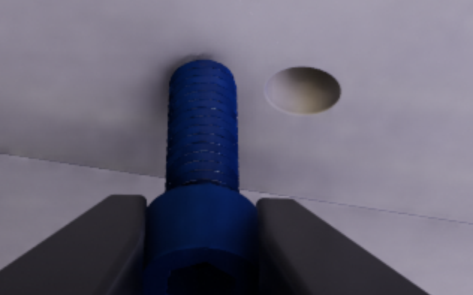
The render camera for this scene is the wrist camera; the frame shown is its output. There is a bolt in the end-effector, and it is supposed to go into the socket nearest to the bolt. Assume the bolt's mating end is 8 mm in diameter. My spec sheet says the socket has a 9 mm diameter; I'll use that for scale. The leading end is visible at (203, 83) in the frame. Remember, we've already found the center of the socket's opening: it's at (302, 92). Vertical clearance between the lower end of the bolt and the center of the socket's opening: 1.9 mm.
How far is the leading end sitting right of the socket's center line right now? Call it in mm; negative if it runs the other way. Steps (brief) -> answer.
Leading end at (203, 83), socket at (302, 92)
Gap along the axis ≈ 1.9 mm
Pushed straight in, it lands at (204, 71)
Its miss has a component of 99.5 px left
Scale that way ≈ 8.22 px/mm
Offset = 99.5 / 8.22 = 12.1 mm
Answer: -12.1
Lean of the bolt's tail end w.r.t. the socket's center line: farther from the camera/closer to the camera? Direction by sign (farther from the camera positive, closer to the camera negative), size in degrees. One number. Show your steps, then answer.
If it were straight, the bolt would be seen about 50° from end-on
It's seen about 45° from end-on
Its tail end leans 50 - 45 = 5° closer to the camera, so its leading end points farther from the camera
Answer: -5
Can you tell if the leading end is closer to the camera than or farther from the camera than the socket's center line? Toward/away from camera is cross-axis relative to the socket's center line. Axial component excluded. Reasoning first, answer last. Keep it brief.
Leading end at (203, 83), socket at (302, 92)
Gap along the axis ≈ 1.9 mm
Pushed straight in, it lands at (204, 71)
Its miss has a component of 14.2 px closer to the camera
Scale that way ≈ 5.3 px/mm
Offset = 14.2 / 5.3 = 2.7 mm
Answer: Closer
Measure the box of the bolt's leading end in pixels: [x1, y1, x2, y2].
[169, 59, 236, 107]
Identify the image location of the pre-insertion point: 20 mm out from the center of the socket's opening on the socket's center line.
(300, 233)
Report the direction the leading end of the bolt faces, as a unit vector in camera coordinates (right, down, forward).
[0.01, -0.65, 0.76]
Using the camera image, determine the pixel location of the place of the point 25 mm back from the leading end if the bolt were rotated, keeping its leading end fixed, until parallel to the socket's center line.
(184, 269)
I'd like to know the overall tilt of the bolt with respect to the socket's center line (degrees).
7°
